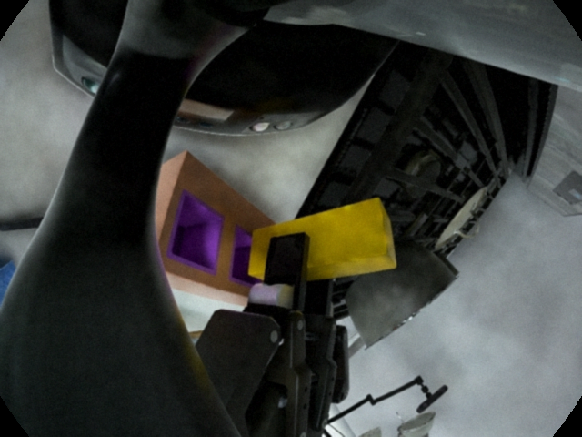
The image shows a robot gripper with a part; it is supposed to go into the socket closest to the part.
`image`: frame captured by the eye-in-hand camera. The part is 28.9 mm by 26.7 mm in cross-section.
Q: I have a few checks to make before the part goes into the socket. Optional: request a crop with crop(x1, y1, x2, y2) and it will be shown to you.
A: crop(180, 120, 420, 360)
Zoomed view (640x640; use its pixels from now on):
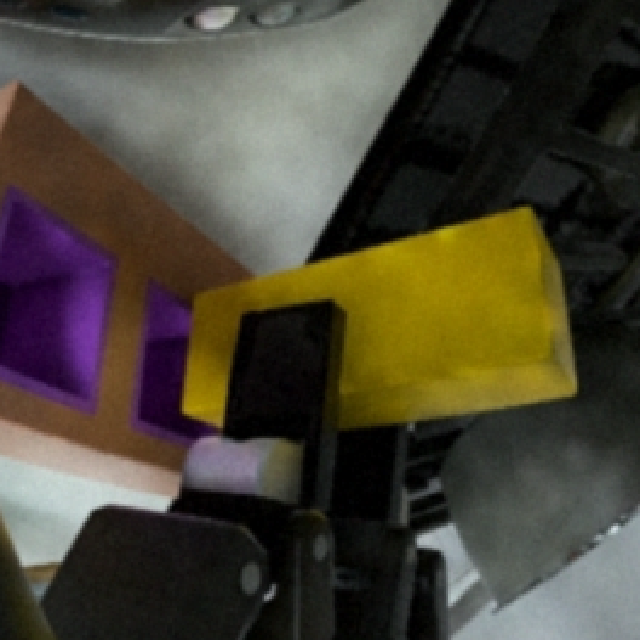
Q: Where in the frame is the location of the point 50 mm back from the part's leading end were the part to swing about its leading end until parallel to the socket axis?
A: (427, 341)
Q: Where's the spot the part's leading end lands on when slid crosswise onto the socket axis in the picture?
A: (208, 368)
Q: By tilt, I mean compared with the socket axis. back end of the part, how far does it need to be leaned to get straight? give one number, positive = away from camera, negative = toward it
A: +6°
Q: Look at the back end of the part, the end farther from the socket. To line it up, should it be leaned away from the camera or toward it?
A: Away
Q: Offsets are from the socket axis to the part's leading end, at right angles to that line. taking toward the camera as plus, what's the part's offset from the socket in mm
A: -6.1 mm
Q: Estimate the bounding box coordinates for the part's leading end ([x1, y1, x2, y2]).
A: [179, 293, 259, 440]
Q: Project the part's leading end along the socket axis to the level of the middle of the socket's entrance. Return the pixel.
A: (197, 372)
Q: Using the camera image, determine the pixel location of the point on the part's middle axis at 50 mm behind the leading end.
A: (418, 333)
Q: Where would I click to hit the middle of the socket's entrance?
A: (182, 371)
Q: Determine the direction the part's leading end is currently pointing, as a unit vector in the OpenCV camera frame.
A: [-0.84, 0.23, 0.49]
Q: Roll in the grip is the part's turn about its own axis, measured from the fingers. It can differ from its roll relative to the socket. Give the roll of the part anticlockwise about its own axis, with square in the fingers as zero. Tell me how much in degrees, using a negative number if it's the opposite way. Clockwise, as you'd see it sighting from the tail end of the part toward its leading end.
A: 1
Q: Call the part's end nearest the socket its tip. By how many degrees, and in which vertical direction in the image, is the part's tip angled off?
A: 2° down
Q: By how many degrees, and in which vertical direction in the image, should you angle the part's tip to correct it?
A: 2° up
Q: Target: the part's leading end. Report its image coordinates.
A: (223, 369)
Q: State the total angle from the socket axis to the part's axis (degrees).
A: 6°
